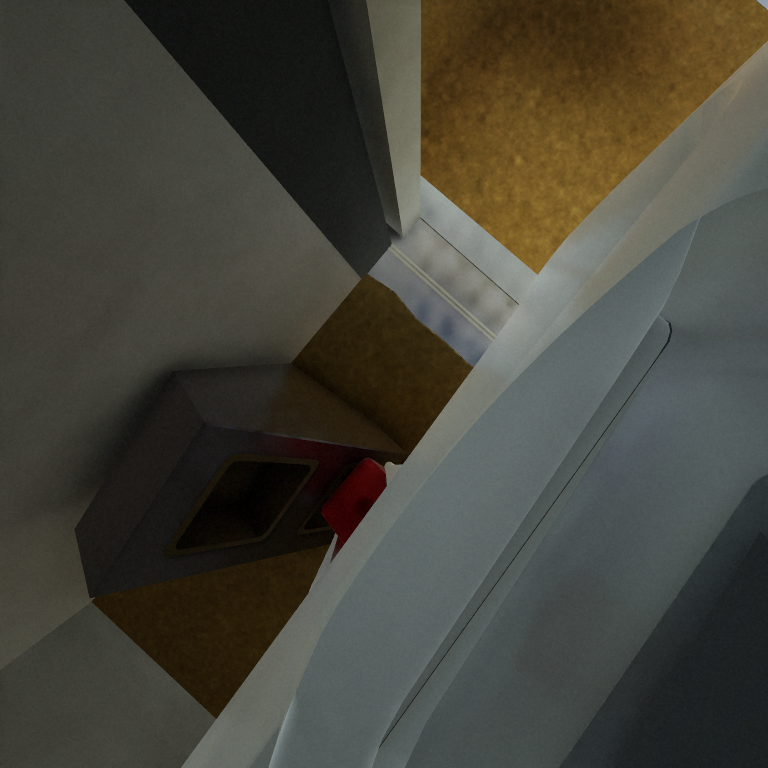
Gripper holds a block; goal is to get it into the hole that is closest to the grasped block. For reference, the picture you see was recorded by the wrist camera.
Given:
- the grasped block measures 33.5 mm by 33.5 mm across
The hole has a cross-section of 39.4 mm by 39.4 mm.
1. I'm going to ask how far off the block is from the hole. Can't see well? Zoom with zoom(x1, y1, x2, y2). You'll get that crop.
zoom(260, 370, 440, 550)
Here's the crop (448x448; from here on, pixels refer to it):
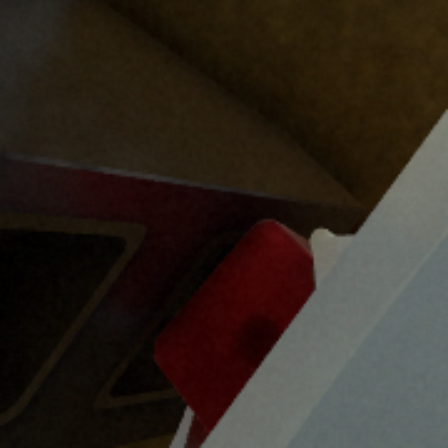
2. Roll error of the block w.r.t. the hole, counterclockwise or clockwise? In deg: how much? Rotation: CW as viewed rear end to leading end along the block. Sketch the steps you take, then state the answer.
Across its leading end, its midline runs from (187,359) to (296,232)
Matched to the hole, that would run from (198,360) to (287,229)
So it's rolled about 13° clockwise
Answer: clockwise, 13°
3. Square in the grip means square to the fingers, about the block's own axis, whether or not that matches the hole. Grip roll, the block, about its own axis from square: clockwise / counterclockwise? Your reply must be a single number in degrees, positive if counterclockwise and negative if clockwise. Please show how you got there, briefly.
Across its leading end, its midline runs from (187,359) to (296,232)
Square in the fingers, that would run from (192,360) to (292,230)
So it's rolled about 6° clockwise
Answer: -6
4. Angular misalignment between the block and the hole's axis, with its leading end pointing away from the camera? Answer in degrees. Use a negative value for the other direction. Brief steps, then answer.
If it were straight, the block would be seen about 66° from end-on
It's seen about 62° from end-on
Its rear end leans 66 - 62 = 4° closer to the camera, so its leading end points farther from the camera
Answer: 4
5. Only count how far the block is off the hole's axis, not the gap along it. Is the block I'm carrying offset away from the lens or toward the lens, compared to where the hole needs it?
It's offset toward the lens.
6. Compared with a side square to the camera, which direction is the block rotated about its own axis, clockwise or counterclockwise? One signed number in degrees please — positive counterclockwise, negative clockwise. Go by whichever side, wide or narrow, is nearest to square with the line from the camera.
12
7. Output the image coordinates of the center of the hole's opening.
(219,318)
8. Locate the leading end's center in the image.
(242,295)
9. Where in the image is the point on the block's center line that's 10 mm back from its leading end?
(273,330)
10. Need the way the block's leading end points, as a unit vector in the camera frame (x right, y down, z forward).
[-0.64, -0.50, 0.59]
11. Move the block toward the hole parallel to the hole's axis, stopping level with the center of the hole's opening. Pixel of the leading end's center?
(227,278)
